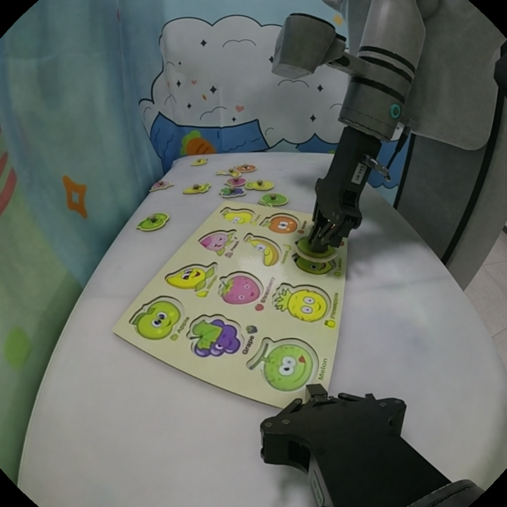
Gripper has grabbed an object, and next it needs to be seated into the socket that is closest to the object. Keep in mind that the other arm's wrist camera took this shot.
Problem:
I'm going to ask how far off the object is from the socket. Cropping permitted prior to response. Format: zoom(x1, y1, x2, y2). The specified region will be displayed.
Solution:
zoom(280, 210, 380, 310)
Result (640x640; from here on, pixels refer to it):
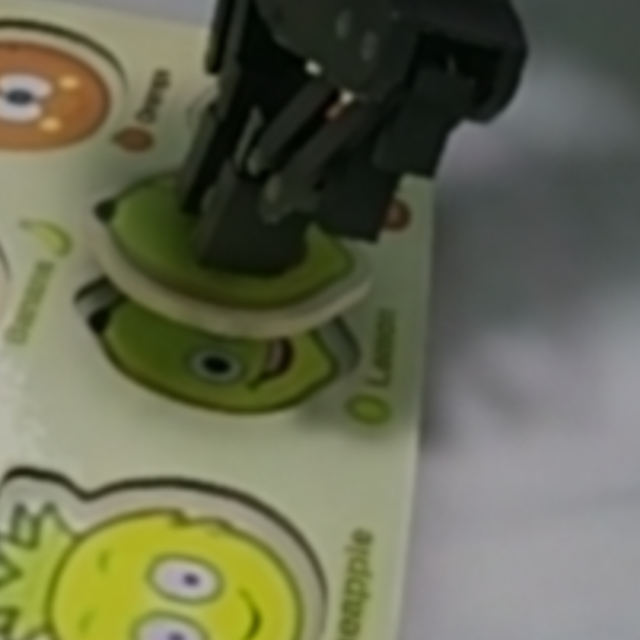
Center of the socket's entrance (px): [219, 324]
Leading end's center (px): [225, 251]
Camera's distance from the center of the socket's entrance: 29.7 cm
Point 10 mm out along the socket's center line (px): [226, 286]
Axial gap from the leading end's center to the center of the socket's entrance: 16 mm
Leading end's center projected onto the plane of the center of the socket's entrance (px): [213, 314]
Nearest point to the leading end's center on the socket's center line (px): [231, 261]
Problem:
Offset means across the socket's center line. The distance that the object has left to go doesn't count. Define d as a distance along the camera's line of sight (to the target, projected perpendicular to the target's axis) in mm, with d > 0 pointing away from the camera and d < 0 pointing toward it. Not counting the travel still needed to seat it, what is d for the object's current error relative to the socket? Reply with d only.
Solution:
3
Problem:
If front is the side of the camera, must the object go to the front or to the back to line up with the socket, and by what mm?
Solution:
To the front, 3 mm.
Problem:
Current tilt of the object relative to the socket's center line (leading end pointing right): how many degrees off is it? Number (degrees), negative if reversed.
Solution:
-1
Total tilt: 1°
